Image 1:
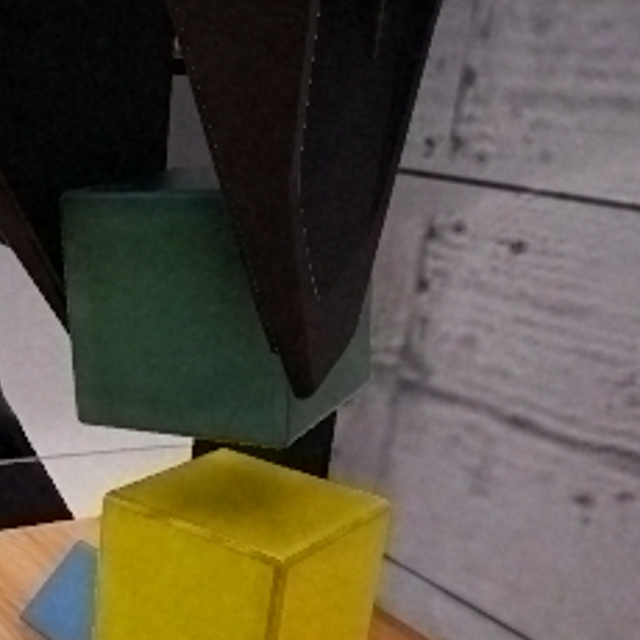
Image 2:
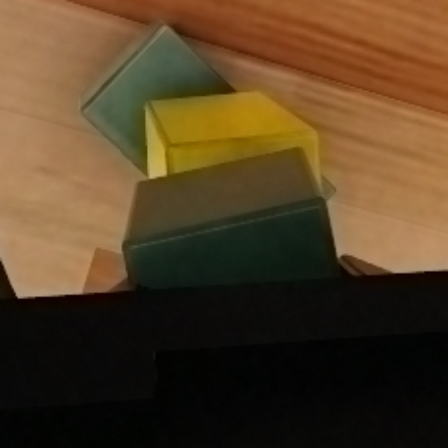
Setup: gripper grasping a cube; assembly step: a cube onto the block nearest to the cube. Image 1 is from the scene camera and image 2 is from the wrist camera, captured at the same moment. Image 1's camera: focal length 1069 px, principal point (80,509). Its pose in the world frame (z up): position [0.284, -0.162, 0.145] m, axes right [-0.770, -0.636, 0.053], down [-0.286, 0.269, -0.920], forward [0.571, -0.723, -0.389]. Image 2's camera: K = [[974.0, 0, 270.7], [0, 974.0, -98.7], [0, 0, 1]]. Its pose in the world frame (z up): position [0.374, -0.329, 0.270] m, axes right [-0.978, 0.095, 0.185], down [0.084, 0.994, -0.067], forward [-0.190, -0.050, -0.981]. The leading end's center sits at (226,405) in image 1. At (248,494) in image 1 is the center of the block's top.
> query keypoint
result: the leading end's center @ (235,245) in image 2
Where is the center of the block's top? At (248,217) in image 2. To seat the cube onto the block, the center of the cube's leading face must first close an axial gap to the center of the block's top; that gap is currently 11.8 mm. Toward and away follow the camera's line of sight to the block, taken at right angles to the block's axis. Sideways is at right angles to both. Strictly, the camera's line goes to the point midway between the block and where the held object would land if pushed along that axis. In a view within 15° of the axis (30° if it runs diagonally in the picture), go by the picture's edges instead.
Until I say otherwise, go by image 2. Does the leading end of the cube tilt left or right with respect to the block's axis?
right

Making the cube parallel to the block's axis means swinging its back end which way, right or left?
right

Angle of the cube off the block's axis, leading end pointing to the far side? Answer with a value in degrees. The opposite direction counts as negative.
-1

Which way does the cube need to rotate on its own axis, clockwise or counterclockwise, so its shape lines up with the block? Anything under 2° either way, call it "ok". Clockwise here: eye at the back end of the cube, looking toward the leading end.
clockwise

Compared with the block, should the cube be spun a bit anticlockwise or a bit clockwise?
clockwise

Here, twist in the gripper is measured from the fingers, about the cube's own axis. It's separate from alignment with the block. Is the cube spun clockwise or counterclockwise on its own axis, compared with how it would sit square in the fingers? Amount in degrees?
counterclockwise, 9°
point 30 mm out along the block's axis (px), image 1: (276,270)
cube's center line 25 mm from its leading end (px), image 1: (221,210)
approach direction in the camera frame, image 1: [-0.05, 0.92, 0.39]
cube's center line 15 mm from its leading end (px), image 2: (239,281)
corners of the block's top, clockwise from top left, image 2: (165,145), (319,130), (329,287), (174,307)
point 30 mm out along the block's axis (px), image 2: (280,267)
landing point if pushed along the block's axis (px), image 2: (225,227)
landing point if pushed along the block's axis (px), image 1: (217,488)
